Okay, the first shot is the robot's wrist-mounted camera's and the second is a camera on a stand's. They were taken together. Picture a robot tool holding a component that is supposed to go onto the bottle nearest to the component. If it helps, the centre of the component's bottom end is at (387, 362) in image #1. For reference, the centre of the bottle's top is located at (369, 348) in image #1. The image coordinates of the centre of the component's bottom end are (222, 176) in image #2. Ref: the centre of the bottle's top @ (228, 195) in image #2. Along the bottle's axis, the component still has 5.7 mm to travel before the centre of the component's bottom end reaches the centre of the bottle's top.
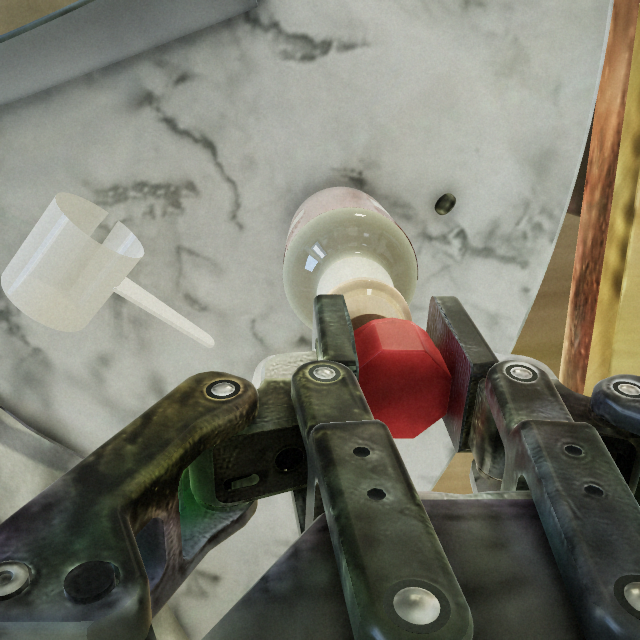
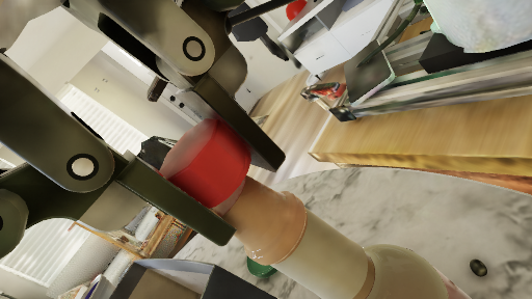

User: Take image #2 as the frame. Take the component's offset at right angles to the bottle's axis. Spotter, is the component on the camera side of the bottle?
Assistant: Yes
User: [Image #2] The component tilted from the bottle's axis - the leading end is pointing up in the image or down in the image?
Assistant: Down
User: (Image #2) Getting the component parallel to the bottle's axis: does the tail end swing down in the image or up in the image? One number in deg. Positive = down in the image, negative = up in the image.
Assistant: +4
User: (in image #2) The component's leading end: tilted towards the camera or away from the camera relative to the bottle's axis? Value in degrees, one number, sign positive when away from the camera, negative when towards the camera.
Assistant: +11
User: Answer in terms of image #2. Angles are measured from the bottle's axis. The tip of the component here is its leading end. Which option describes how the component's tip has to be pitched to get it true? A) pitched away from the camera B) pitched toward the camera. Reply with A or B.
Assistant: B
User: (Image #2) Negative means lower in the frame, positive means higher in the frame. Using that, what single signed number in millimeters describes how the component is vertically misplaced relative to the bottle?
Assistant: +4 mm
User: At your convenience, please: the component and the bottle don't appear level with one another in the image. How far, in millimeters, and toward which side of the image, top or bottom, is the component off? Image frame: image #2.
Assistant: Toward the top, 4 mm
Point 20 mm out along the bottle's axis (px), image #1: (377, 377)
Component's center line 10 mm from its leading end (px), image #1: (394, 384)
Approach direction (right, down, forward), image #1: [-0.02, -0.27, 0.96]
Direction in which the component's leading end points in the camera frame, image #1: [-0.07, -0.45, 0.89]
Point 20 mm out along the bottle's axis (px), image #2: (176, 160)
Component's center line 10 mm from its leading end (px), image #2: (199, 157)
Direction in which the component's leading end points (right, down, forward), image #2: [0.61, 0.62, 0.49]
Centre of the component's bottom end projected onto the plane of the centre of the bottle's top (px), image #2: (236, 186)
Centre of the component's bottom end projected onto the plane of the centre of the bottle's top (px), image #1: (384, 354)
